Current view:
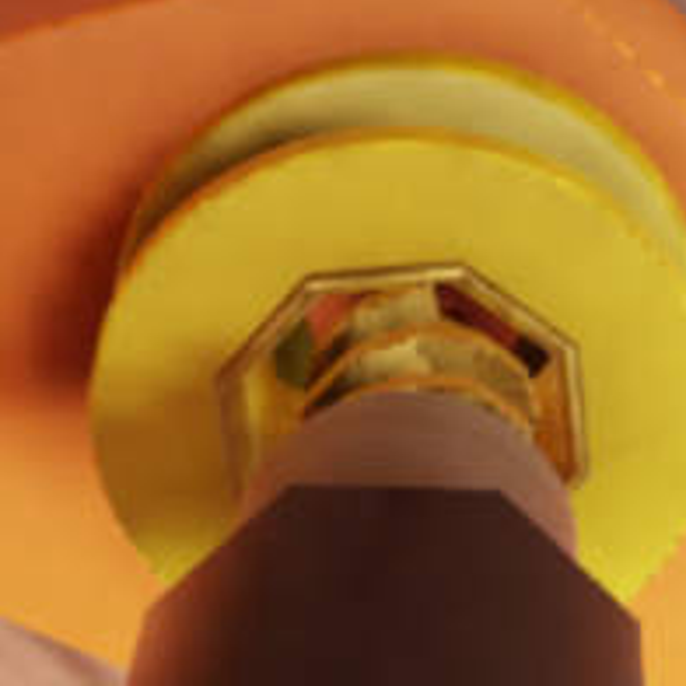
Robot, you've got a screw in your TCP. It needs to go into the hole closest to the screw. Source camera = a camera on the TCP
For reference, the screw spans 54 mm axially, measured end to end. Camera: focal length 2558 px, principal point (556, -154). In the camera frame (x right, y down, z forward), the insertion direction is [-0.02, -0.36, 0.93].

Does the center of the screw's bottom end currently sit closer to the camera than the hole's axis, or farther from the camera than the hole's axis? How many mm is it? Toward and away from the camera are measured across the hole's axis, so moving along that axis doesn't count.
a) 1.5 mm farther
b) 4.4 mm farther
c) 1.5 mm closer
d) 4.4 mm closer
d
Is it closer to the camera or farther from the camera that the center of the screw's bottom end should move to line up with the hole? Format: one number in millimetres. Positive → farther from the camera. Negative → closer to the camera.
4.4
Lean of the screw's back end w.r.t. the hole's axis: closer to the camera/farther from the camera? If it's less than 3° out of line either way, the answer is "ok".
closer
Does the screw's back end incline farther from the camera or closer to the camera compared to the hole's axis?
closer
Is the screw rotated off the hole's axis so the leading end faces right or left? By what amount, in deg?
1° right
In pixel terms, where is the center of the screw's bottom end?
(421, 380)
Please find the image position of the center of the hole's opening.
(403, 429)
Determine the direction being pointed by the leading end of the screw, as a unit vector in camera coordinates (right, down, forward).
[-0.01, -0.28, 0.96]
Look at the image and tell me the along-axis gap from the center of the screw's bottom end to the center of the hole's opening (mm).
2.0
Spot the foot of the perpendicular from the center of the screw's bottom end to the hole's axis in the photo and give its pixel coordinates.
(402, 451)
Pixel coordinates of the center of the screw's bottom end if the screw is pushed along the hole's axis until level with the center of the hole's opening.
(422, 359)
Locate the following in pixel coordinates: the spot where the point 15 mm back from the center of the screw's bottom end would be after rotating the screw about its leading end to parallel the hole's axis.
(412, 556)
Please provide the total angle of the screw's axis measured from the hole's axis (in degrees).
4
